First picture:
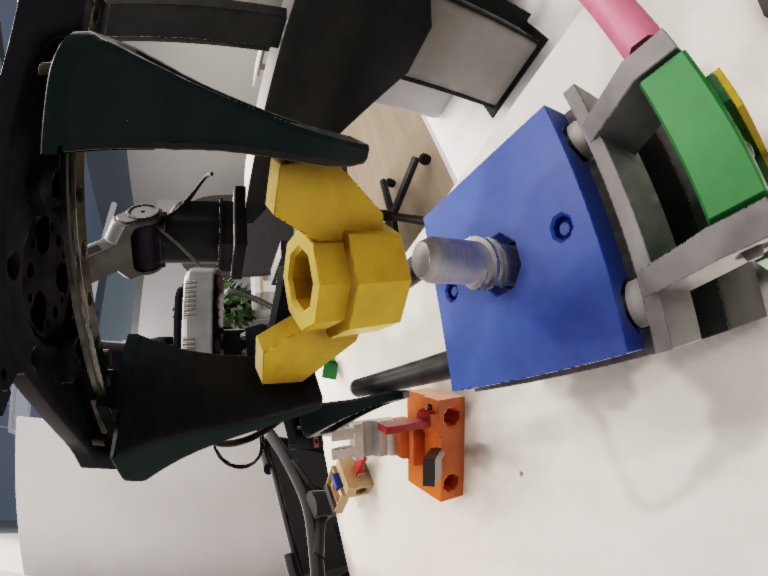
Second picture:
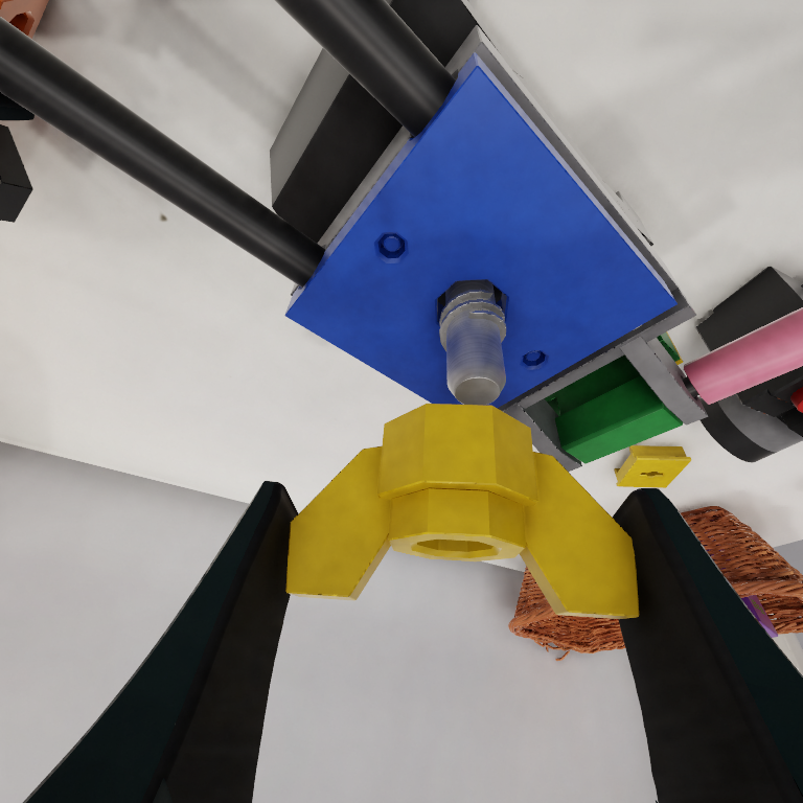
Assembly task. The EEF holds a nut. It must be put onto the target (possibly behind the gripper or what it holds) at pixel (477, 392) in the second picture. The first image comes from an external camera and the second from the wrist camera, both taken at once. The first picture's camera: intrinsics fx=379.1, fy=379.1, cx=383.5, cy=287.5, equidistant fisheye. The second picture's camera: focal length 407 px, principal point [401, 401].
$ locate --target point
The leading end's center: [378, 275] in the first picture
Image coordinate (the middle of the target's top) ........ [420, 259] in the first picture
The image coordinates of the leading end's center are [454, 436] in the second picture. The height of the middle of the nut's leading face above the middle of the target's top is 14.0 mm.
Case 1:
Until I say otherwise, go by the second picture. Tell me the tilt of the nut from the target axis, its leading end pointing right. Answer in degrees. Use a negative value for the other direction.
1.8
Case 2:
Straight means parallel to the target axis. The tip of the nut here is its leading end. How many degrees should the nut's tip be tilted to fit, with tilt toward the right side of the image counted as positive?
-1.8°
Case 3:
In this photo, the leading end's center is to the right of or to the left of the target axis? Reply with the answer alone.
Left
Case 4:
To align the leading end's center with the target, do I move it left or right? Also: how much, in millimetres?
Right, 6.3 mm
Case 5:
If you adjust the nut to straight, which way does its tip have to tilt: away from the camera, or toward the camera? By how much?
Away from the camera, 9.0 degrees
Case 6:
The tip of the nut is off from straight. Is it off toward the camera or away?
toward
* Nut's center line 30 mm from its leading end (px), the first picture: [289, 281]
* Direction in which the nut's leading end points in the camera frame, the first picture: [0.84, -0.07, 0.54]
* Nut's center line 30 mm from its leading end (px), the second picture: [454, 564]
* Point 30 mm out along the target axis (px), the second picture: [485, 495]
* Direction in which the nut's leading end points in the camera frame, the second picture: [0.07, -0.86, 0.50]
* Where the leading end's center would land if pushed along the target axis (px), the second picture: [453, 393]
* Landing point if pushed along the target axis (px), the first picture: [415, 276]
